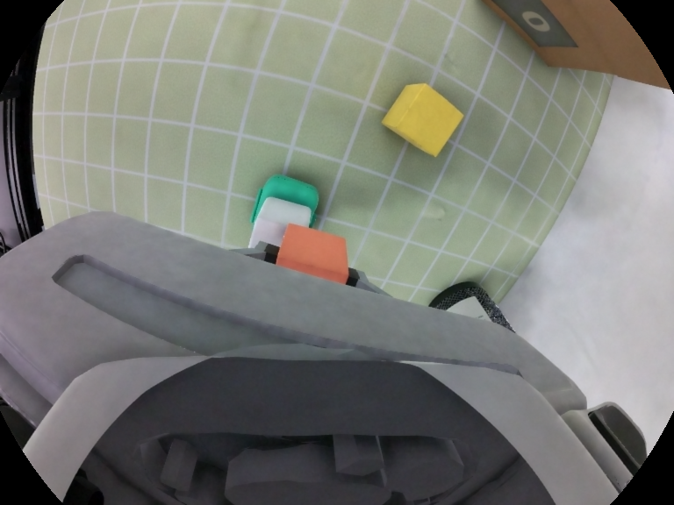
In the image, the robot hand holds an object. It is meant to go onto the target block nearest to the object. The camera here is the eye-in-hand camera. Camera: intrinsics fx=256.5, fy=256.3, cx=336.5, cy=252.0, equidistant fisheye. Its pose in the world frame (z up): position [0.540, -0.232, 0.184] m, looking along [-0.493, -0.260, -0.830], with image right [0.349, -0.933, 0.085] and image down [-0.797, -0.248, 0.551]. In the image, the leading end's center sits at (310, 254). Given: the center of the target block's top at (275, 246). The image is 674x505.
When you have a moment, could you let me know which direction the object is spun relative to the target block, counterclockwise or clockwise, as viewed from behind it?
Counterclockwise
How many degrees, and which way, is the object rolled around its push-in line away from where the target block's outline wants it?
4.2° counterclockwise.
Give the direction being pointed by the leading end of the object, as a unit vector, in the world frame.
[0.03, -0.09, -1.00]
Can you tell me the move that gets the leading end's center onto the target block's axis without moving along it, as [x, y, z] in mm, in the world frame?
[-3.3, 21.8, 0.0]
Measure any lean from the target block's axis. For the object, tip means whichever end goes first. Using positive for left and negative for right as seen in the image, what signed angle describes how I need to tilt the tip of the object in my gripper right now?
5.5°
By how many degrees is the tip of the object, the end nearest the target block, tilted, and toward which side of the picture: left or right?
5.5° to the right
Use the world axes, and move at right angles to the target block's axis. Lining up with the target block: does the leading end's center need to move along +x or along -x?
-x
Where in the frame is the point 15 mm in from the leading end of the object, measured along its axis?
(308, 269)
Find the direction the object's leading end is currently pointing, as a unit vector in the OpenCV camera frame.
[0.01, -0.55, 0.84]
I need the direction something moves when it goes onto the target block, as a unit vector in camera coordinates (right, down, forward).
[-0.09, -0.55, 0.83]
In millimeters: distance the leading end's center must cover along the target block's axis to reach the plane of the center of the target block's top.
4 mm
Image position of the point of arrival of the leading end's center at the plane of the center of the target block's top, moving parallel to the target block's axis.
(310, 250)
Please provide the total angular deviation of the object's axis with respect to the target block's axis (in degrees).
5.6°
